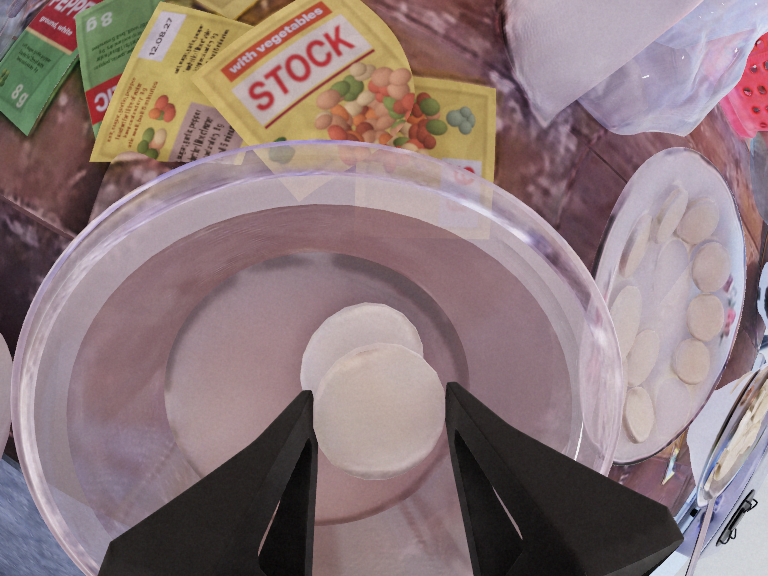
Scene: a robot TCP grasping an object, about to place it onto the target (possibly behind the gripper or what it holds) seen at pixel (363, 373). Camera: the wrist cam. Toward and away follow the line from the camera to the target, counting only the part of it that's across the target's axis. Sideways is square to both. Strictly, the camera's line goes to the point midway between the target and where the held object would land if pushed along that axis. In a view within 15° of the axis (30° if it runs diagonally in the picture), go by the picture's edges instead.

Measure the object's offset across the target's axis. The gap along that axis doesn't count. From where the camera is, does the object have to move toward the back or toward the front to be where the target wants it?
front
